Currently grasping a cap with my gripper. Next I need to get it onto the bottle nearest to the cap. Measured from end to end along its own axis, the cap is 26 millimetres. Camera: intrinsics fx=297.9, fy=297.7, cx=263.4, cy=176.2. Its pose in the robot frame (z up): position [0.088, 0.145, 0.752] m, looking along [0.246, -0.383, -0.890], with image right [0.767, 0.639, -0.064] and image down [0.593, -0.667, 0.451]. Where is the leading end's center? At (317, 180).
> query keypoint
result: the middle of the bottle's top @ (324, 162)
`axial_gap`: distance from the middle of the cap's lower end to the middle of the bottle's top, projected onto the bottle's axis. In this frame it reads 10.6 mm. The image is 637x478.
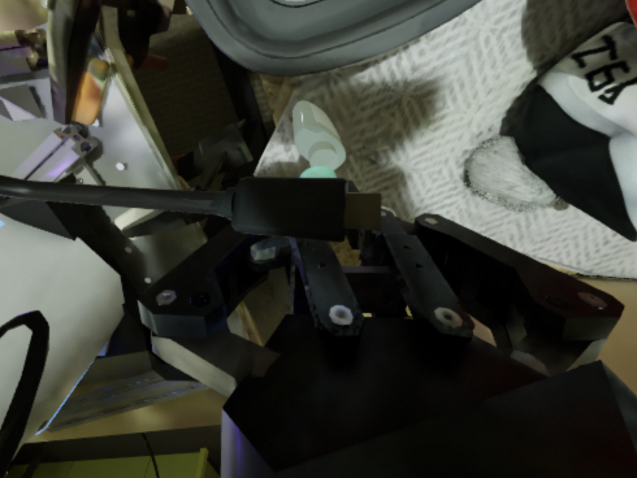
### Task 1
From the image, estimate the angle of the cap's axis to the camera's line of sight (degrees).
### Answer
44
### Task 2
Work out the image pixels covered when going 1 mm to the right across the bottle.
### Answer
1.7
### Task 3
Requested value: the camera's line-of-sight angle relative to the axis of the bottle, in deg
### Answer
25
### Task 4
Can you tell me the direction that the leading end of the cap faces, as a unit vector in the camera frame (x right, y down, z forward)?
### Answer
[0.00, -0.67, 0.74]
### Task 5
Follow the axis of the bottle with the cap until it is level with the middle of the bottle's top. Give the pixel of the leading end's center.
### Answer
(315, 172)
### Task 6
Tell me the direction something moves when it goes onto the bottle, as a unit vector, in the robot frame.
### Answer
[0.00, 0.00, -1.00]
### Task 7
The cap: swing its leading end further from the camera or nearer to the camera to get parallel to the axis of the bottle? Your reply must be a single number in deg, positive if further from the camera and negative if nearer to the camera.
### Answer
16
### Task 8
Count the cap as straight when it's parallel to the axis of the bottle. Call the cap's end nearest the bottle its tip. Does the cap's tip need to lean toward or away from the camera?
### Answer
It needs to lean away from the camera.
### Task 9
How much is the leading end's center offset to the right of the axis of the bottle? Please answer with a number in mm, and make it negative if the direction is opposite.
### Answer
-6
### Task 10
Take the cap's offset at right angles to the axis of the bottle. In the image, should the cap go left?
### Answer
No
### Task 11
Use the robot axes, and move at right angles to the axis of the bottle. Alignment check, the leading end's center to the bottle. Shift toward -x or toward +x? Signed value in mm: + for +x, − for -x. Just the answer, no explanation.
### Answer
-1
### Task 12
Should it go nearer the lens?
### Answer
Yes
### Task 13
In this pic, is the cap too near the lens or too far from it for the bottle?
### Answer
Too far
